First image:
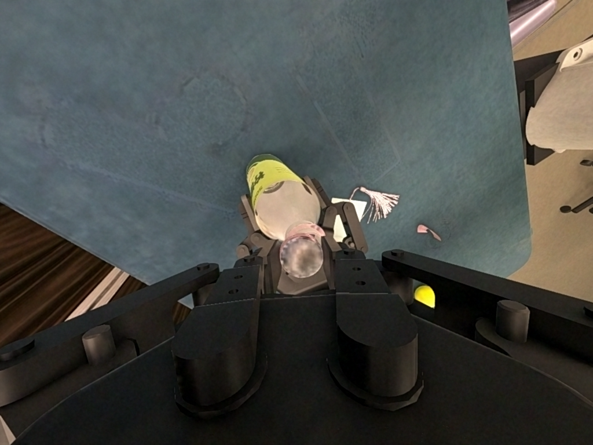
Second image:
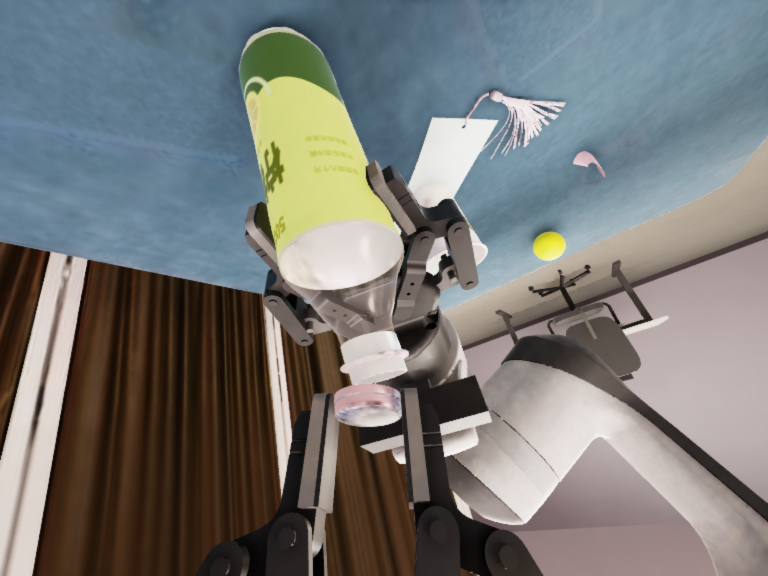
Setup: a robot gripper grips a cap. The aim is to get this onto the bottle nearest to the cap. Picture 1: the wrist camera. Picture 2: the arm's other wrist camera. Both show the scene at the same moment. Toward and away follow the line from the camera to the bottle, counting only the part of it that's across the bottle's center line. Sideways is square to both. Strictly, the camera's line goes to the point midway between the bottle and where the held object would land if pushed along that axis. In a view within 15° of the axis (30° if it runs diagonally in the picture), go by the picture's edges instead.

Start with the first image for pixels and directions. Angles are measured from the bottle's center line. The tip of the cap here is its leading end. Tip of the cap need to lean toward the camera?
Yes

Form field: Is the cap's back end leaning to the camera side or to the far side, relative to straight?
The back end leans 19.5° to the camera side.

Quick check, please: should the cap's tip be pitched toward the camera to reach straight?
Yes

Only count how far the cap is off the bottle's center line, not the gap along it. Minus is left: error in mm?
-6.3 mm

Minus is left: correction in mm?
6.3 mm

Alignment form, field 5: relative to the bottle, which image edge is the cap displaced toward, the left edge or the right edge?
Left edge

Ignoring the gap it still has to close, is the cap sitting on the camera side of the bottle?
Yes

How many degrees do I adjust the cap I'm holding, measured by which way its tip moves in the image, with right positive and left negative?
-6.3°
